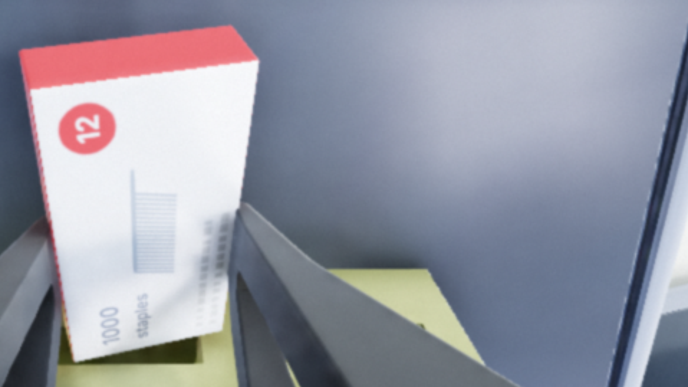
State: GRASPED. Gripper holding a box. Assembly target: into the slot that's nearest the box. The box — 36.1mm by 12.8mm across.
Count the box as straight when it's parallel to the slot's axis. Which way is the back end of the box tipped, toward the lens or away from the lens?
Toward the lens
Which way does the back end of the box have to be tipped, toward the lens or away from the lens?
Away from the lens
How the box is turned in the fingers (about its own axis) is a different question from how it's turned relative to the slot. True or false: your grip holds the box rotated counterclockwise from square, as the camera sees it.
True
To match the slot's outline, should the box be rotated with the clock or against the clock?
with
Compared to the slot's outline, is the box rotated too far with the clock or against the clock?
against
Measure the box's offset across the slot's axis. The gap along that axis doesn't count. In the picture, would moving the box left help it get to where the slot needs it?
Yes
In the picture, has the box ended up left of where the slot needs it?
No
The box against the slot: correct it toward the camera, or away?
toward the camera
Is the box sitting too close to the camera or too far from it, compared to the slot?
Too far
